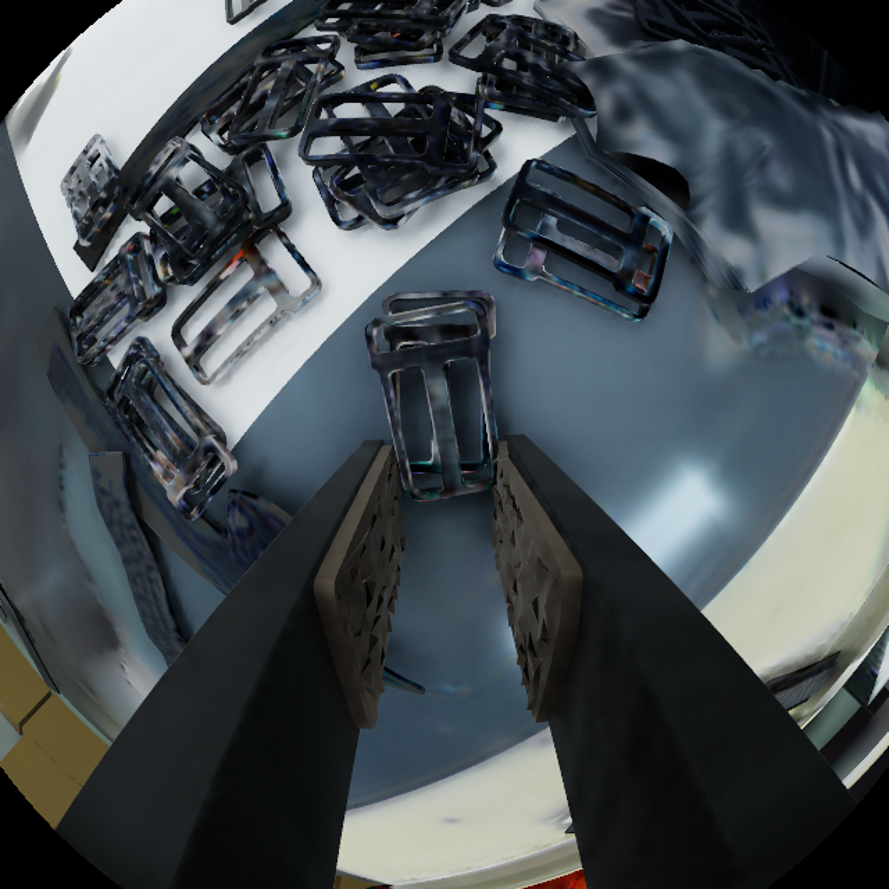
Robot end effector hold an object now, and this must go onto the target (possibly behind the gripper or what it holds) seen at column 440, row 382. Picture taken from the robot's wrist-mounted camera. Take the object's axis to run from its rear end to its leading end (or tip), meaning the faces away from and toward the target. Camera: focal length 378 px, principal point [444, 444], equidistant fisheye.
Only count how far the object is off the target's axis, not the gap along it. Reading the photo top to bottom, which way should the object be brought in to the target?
Toward the top
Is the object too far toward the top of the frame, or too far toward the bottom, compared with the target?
Too far toward the bottom
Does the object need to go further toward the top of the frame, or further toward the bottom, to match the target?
Further toward the top
